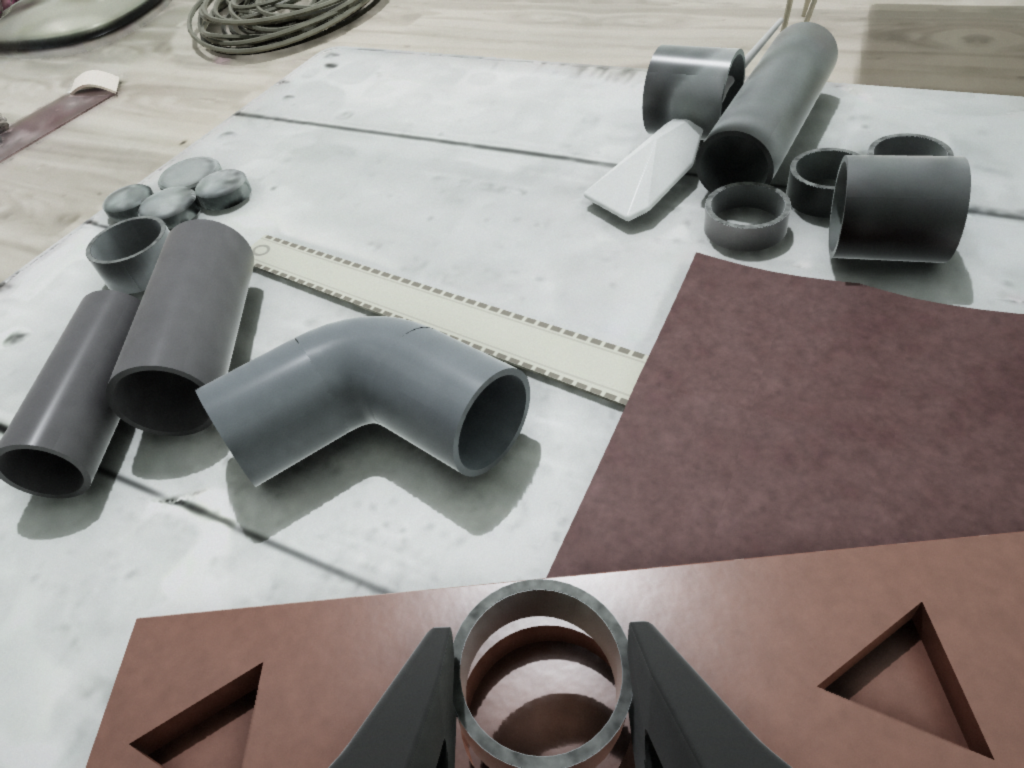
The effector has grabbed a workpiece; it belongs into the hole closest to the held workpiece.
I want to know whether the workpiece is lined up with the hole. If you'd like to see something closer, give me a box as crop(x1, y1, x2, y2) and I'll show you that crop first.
crop(350, 468, 650, 768)
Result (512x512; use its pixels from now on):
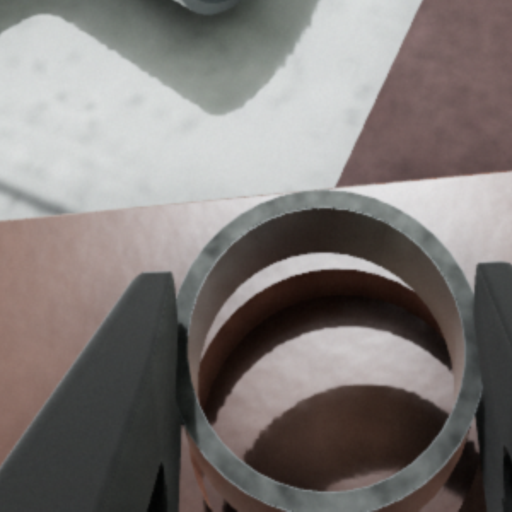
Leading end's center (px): (325, 377)
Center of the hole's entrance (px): (333, 411)
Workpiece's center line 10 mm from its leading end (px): (325, 343)
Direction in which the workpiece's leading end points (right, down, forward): [0.03, 0.63, 0.77]
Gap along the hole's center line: 8.5 mm
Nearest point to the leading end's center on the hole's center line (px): (324, 379)
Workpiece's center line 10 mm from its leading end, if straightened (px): (313, 335)

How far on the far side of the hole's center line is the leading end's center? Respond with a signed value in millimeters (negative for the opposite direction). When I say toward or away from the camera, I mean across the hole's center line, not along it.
+0.1

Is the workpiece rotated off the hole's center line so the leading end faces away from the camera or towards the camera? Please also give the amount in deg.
Away, 5.3°

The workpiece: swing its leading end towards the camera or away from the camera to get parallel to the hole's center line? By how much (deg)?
Towards, 5.3°

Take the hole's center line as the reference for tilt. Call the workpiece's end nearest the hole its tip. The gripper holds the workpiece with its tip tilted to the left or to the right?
The tip is tilted to the left.

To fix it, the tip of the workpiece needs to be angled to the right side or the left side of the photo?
It needs to be angled to the right side.

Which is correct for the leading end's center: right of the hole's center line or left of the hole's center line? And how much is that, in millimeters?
Right, 0.2 mm
